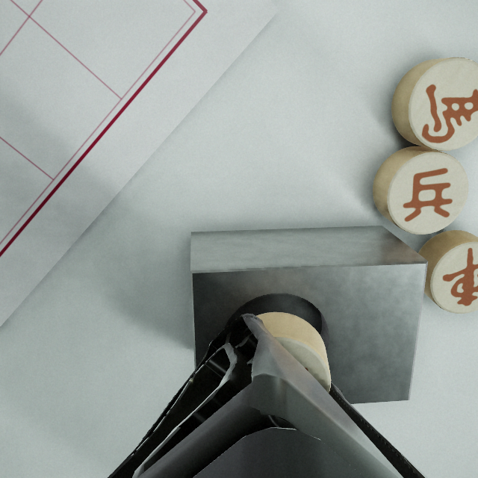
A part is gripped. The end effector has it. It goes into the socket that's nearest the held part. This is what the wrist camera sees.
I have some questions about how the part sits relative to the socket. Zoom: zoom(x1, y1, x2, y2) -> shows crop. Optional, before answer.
zoom(150, 210, 370, 430)
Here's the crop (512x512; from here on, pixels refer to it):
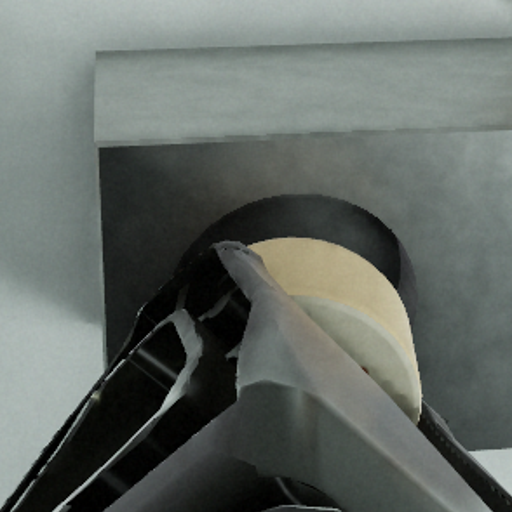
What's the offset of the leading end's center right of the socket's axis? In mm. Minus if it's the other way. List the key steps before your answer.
Leading end at (294, 333), socket at (292, 309)
Gap along the axis ≈ 5.1 mm
Pushed straight in, it lands at (287, 309)
Its miss has a component of 4.5 px left
Scale that way ≈ 8.77 px/mm
Offset = 4.5 / 8.77 = 0.5 mm
=> -0.5
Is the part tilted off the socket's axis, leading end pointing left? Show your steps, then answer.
Leading end at (294, 333)
10 mm back along its center line: (295, 389)
If it were straight, that would be at (311, 388)
The difference has a component of 15.6 px left
At about 9.91 px/mm, that's 15.6 / 9.91 = 1.6 mm
Its back end leans asin(1.6 / 10) = 9° that way, so its leading end points right
=> no
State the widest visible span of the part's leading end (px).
227
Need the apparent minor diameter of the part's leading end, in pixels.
194
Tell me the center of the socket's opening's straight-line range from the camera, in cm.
12.8 cm
